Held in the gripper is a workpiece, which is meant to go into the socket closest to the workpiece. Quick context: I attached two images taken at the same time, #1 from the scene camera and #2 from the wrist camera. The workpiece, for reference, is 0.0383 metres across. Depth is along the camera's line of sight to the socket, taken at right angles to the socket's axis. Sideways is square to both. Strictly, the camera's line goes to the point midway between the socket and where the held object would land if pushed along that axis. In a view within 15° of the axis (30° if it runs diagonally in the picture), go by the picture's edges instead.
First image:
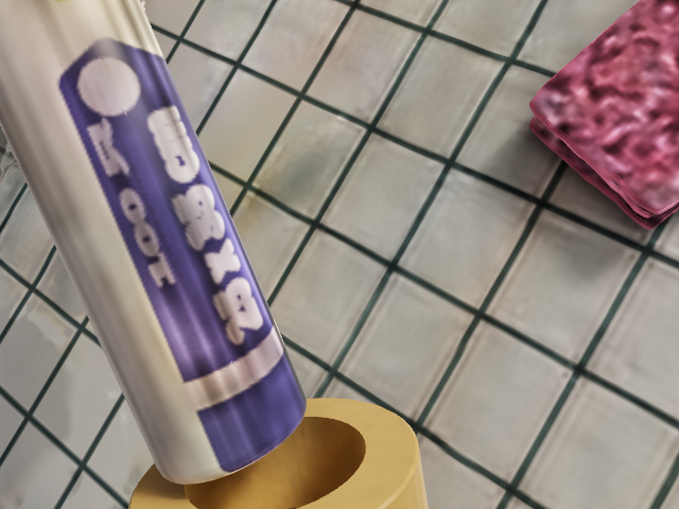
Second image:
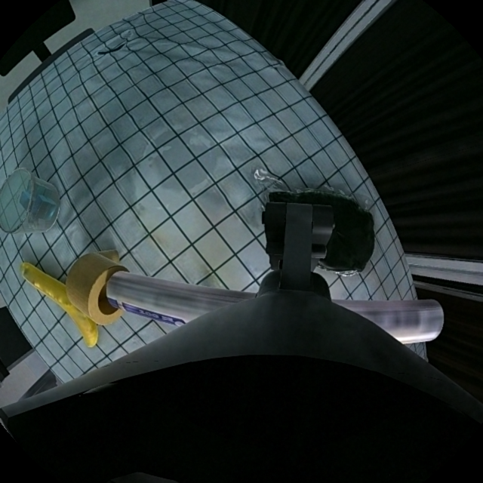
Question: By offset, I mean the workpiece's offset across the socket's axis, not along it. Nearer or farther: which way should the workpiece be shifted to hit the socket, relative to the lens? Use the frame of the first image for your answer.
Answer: Nearer
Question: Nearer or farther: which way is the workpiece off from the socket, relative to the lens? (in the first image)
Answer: Farther
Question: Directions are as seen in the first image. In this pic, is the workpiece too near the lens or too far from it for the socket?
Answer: Too far
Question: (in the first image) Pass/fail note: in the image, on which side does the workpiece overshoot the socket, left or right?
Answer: Left
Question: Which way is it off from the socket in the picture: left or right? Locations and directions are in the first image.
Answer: Left
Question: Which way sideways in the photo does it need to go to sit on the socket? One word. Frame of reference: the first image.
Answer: right
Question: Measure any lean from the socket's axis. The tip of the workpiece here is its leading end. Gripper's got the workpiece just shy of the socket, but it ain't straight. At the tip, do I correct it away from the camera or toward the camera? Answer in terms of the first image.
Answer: Away
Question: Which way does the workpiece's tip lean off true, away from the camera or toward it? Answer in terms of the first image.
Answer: Toward
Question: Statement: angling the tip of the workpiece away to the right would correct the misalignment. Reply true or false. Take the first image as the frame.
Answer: false
